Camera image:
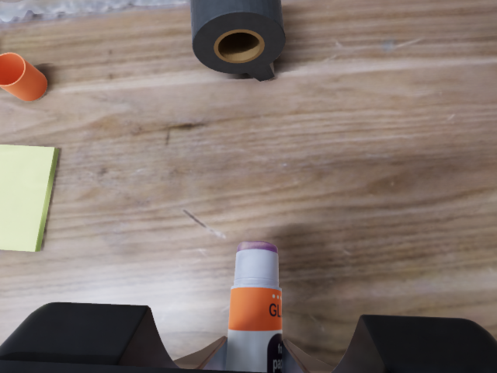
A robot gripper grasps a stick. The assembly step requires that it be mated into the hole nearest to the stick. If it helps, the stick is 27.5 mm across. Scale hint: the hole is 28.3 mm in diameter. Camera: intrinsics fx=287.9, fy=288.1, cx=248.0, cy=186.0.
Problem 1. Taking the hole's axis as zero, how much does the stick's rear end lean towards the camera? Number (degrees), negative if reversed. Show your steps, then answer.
If it were straight, the stick would be seen about 91° from end-on
It's seen about 73° from end-on
Its rear end leans 91 - 73 = 18° closer to the camera, so its leading end points farther from the camera
Answer: 18
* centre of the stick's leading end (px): [257, 245]
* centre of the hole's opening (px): [239, 47]
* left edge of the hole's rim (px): [218, 49]
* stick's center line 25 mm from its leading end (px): [255, 290]
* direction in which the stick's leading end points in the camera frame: [0.04, -0.88, 0.47]
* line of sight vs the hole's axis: 53°
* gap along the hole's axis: 129.4 mm
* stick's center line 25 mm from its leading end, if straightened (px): [261, 289]
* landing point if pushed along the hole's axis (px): [239, 47]
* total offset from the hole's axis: 0.3 mm
